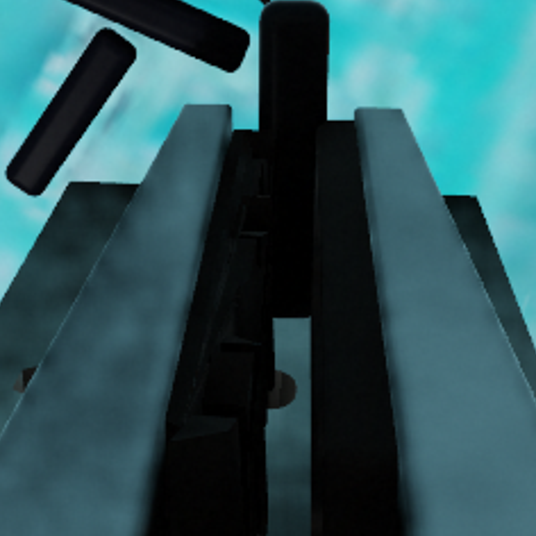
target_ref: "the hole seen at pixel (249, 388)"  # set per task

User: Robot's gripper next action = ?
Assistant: Move the grasped object 3 mm left and 7 mm to the far side. Then slide it straight in.
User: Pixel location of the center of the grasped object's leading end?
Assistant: (288, 314)
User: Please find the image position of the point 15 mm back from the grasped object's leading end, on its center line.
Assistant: (292, 147)
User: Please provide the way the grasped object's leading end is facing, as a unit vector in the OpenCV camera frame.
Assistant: [-0.02, 0.86, 0.50]
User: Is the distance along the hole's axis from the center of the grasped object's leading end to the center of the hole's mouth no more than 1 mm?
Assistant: no
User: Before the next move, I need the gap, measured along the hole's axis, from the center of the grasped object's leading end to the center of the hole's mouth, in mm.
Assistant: 12
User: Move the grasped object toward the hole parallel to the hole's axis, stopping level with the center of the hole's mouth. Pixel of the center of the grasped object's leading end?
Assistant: (284, 429)
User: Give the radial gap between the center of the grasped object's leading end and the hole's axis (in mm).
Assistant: 8
